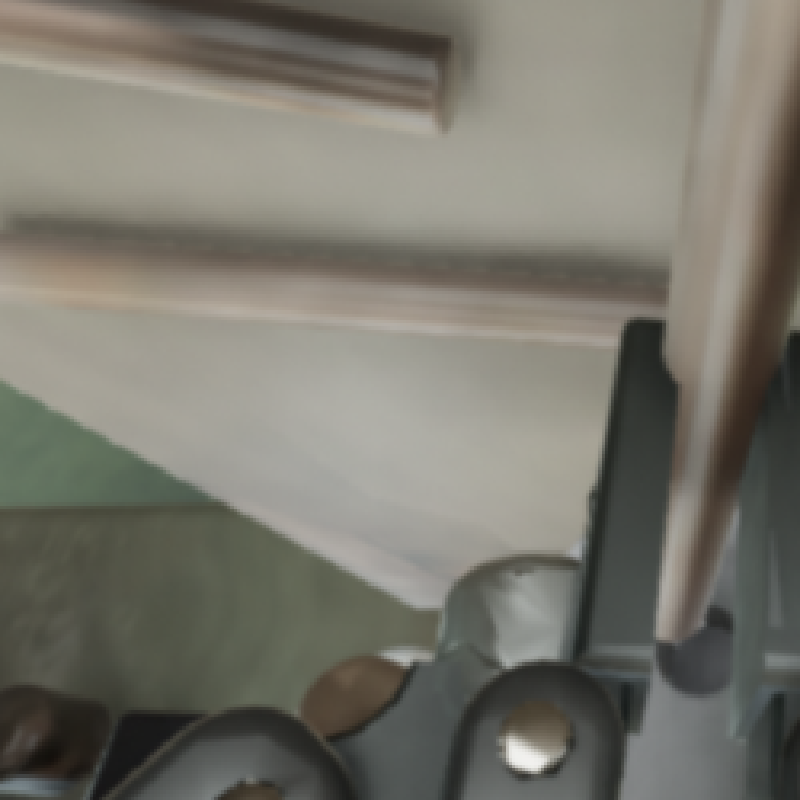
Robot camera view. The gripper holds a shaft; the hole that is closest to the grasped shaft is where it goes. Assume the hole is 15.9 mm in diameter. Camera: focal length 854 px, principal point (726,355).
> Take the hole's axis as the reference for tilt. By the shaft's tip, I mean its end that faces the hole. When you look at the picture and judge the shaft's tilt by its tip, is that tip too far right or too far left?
The tip is too far left.

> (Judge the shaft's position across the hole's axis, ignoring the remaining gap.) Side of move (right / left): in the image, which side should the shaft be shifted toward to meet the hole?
Right

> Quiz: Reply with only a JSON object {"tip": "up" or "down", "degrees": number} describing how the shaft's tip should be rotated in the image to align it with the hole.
{"tip": "up", "degrees": 6}

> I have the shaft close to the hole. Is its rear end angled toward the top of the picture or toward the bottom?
Top

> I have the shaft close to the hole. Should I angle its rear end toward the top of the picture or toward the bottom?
Bottom

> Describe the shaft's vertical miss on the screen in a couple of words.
Too far up

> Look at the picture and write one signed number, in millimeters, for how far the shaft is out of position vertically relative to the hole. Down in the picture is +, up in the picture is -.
-4 mm

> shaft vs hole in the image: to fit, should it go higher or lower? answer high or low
low
